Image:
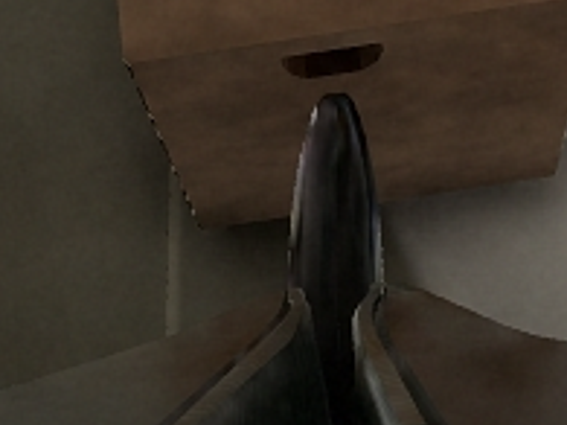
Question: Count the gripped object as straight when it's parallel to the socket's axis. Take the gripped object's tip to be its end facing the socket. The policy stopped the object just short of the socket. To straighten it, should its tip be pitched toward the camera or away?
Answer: Its tip should be pitched toward the camera.
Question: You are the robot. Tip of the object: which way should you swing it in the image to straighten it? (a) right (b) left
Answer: b
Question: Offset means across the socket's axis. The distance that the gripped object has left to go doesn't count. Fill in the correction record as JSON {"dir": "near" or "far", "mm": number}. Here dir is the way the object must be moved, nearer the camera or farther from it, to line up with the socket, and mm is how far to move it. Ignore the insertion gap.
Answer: {"dir": "near", "mm": 3.2}
